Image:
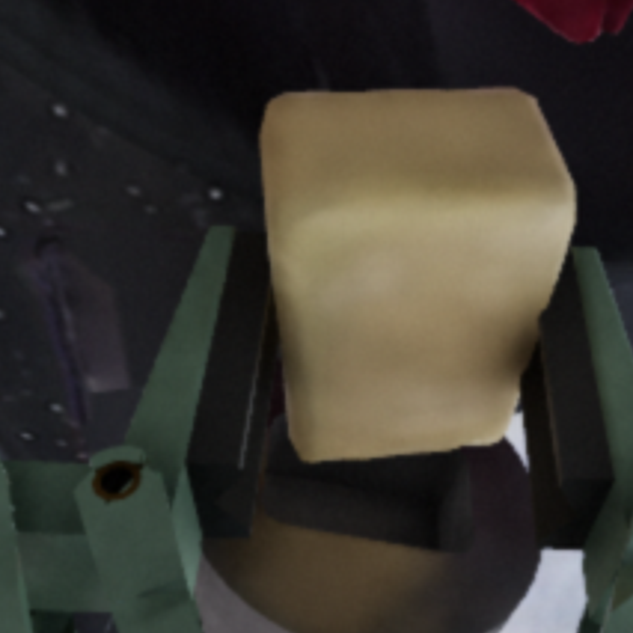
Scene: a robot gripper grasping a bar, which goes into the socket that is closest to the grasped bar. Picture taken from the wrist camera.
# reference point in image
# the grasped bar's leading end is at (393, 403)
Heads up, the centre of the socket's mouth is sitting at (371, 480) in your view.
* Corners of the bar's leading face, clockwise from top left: (290, 362), (474, 346), (501, 446), (300, 468)
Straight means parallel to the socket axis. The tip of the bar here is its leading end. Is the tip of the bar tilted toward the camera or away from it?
away
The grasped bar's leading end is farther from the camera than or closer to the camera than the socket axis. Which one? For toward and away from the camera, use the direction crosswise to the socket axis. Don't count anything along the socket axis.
Farther
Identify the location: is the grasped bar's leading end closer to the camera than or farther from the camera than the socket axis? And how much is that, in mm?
Farther, 9 mm
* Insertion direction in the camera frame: [-0.30, 0.72, 0.62]
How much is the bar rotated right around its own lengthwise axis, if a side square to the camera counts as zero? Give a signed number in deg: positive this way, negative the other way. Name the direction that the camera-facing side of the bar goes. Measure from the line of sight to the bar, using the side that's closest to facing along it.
14
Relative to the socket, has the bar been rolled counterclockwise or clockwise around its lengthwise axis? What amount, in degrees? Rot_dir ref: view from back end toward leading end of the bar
Counterclockwise, 11°
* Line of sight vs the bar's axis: 34°
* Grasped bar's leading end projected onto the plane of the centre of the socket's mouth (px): (374, 448)
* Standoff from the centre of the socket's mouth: 15 mm
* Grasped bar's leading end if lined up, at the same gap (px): (391, 434)
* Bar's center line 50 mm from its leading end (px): (410, 241)
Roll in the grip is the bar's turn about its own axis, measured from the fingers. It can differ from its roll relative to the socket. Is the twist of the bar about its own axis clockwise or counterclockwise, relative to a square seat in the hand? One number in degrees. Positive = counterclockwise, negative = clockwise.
10
